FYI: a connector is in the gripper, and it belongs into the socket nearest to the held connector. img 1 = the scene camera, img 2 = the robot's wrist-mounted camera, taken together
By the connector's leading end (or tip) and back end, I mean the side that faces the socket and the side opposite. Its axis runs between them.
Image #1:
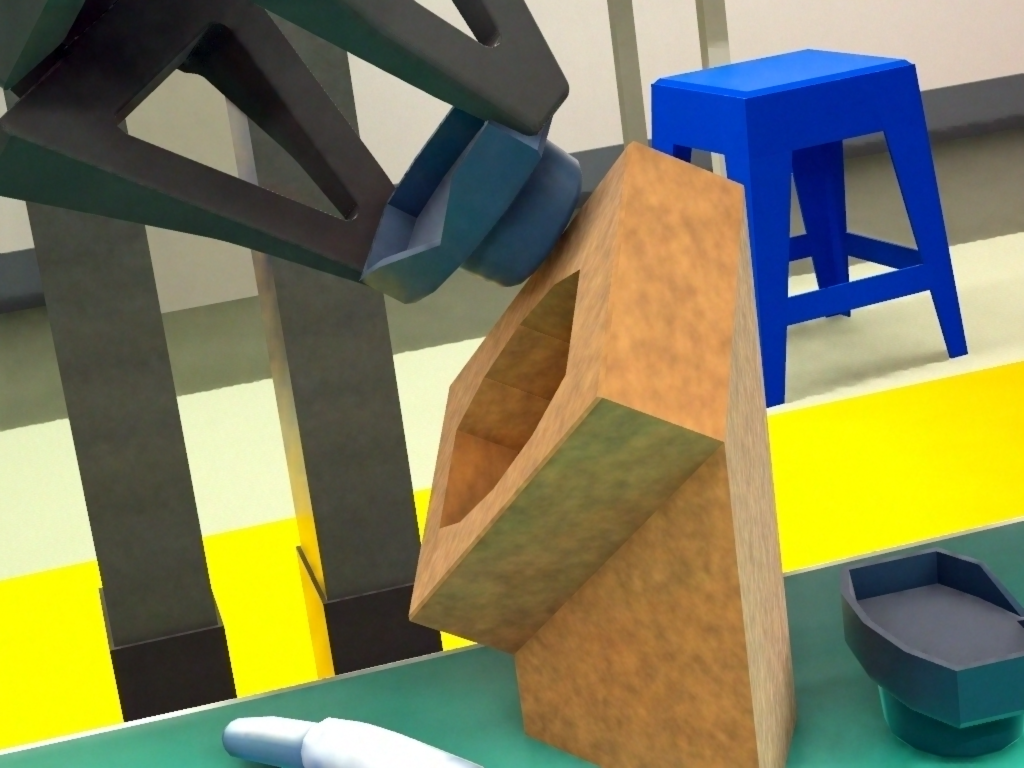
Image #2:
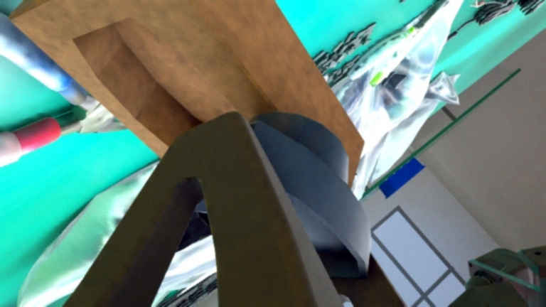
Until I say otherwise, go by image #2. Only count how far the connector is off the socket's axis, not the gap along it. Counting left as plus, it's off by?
-29.6 mm
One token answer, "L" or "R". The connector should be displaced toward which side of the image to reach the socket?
L
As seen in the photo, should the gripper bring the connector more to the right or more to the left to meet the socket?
It should bring it more to the left.
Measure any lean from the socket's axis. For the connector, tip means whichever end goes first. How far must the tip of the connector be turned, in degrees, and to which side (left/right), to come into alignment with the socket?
7 degrees, right
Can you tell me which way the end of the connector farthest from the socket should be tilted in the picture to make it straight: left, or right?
Left
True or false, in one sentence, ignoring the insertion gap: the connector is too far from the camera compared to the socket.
False, it is not too far from the camera.
